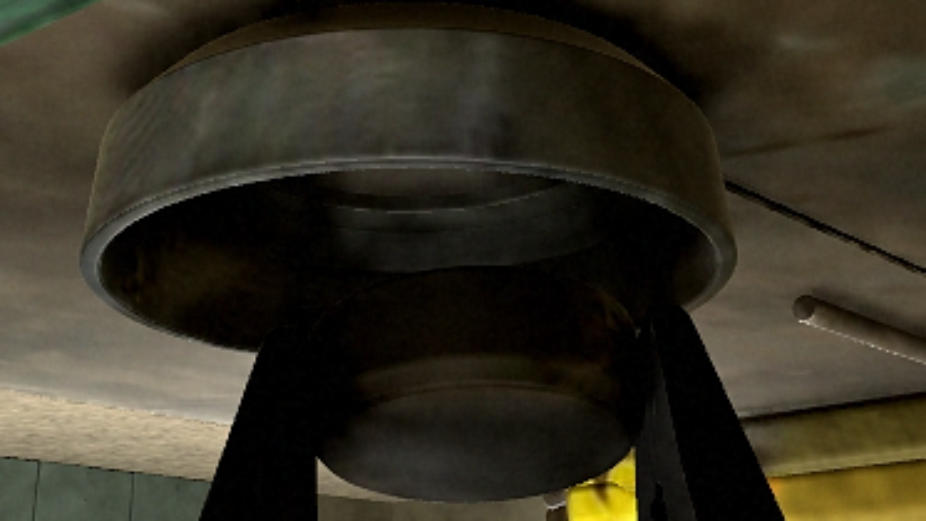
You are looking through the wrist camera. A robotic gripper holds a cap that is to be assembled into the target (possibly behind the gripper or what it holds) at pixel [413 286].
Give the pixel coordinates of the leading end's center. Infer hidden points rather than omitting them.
[472, 342]
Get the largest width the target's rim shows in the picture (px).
615
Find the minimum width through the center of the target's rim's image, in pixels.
192
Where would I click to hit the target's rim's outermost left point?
[108, 291]
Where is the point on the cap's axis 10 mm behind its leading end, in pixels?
[476, 440]
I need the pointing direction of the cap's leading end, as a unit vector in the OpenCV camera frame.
[-0.04, -0.83, 0.55]
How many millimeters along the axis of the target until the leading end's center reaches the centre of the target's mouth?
6 mm
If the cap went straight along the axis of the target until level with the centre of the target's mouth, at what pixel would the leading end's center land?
[471, 288]
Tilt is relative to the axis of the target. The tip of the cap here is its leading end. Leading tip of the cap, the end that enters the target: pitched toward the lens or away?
Away
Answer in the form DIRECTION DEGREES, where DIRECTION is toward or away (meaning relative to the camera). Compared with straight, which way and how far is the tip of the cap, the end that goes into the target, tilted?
away 10.9
